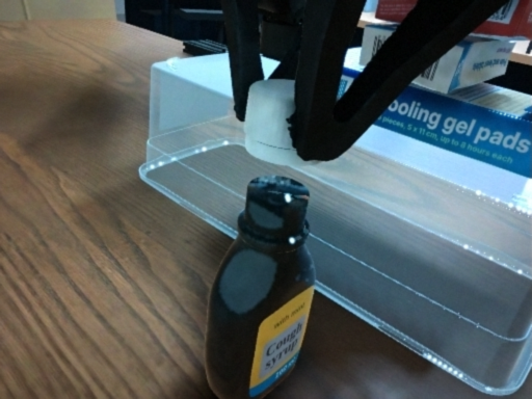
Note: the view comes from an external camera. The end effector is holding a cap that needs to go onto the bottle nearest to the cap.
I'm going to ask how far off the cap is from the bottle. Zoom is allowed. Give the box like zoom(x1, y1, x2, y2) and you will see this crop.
zoom(180, 80, 370, 270)
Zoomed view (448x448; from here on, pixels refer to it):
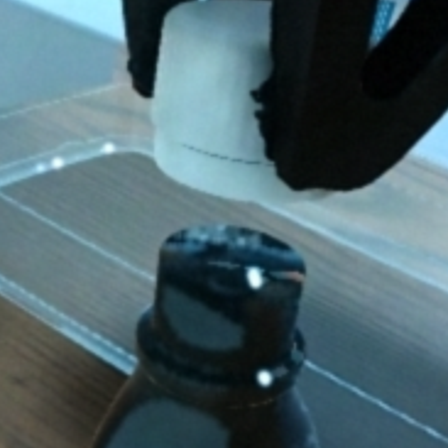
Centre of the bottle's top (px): (232,259)
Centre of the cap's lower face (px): (251,165)
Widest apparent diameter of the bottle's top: 148 px
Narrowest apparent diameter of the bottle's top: 72 px
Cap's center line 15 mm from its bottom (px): (265,65)
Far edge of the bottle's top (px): (237,225)
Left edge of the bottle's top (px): (158,249)
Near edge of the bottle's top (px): (226,298)
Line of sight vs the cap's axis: 70.0°
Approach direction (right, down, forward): [-0.11, 0.85, 0.51]
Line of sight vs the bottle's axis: 60.7°
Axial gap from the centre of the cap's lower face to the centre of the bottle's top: 1.96 cm
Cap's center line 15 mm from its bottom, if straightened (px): (266,67)
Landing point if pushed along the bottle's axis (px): (235,280)
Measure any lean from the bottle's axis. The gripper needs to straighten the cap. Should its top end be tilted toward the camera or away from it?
toward
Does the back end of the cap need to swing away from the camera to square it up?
No
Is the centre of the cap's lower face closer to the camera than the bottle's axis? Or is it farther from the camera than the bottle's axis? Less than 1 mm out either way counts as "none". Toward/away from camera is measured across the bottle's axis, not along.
Closer
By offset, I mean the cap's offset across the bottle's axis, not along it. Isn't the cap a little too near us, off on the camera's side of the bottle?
Yes
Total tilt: 3.8°
